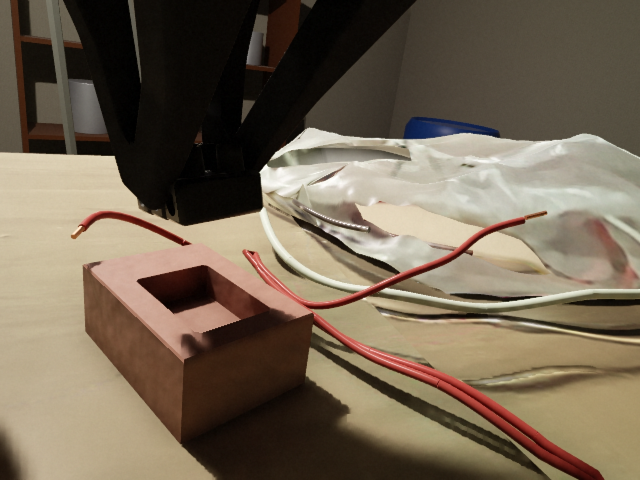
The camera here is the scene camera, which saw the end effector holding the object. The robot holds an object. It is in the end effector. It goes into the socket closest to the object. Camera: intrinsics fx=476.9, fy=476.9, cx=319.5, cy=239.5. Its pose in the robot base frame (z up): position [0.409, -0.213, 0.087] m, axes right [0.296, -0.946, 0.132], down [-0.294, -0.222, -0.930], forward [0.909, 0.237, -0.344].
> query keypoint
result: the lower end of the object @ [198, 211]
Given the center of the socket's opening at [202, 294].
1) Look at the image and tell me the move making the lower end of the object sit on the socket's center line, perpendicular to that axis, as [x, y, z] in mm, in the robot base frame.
[3.2, -0.3, 0.0]
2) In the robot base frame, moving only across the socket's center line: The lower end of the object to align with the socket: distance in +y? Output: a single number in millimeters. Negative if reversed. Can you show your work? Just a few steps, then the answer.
Move right ≈ 1.8 mm, along [0.49, -0.87, 0.00]
Move away from the camera ≈ 2.6 mm, along [0.87, 0.49, 0.00]
y: 1.8 × -0.87 + 2.6 × 0.49 = -0.3 mm
=> -0.3
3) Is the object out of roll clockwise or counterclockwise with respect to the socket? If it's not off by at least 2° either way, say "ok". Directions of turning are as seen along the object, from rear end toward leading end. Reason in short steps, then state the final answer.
Across its leading end, its midline runs from [157, 219] to [236, 205]
Matched to the socket, that would run from [160, 219] to [233, 204]
So it's rolled about 8° clockwise
=> clockwise
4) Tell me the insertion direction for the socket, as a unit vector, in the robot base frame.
[0.00, 0.00, -1.00]
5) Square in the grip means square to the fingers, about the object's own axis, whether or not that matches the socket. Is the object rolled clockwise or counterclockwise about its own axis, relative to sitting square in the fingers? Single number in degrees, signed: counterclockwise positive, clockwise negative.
-10
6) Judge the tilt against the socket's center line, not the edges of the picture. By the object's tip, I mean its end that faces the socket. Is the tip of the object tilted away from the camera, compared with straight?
No
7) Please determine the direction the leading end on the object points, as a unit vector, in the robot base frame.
[-0.04, -0.22, -0.97]
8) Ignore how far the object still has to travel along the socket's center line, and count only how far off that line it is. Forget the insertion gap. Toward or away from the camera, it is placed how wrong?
Too much toward the camera
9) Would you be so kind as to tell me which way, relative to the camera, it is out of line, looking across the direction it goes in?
Toward the camera
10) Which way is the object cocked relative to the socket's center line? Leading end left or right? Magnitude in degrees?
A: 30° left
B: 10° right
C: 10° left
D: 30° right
B
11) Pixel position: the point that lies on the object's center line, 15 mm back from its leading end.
[190, 151]
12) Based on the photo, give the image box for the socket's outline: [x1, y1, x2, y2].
[134, 264, 272, 334]
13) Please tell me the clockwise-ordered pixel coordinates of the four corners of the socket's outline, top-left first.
[134, 279], [205, 264], [272, 309], [197, 334]
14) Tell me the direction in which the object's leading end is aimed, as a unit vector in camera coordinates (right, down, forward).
[0.07, 0.97, 0.24]
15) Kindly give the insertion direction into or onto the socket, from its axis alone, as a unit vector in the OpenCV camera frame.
[-0.13, 0.93, 0.34]
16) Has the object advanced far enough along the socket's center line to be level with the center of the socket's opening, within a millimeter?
no
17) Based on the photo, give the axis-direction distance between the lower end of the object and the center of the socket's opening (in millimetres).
24.7 mm
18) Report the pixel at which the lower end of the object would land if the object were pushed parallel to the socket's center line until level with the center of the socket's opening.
[194, 298]
